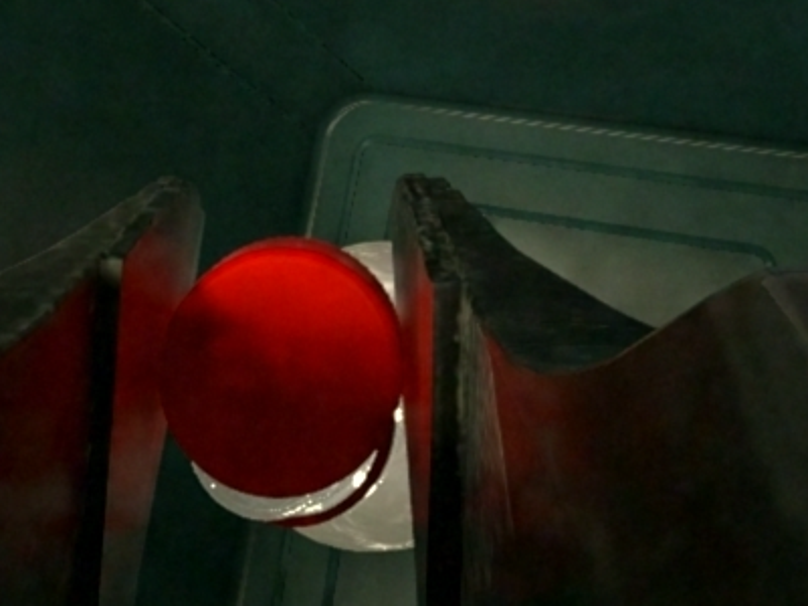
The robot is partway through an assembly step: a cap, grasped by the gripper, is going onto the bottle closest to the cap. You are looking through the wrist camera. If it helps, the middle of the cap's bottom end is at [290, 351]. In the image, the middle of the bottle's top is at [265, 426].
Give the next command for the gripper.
Swing the cap's rear end 12.0° toward the top of the picture and 11.6° to the far side, pivoting on its leading end. Shift the cap 9 mm toward the bottom of the picture and 7 mm to the far side. Then push it straight on.

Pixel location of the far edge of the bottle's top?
[184, 443]

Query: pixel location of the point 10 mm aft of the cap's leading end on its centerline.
[282, 367]

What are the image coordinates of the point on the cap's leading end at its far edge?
[178, 380]

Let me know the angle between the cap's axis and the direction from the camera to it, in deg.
12.3°

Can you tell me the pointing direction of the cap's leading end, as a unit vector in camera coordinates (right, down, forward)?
[-0.02, 0.09, 1.00]

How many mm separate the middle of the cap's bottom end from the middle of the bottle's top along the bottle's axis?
6 mm

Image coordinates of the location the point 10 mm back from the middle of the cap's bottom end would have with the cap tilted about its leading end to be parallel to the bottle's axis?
[265, 354]

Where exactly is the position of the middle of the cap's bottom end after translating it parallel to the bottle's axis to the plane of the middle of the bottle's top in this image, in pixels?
[302, 350]
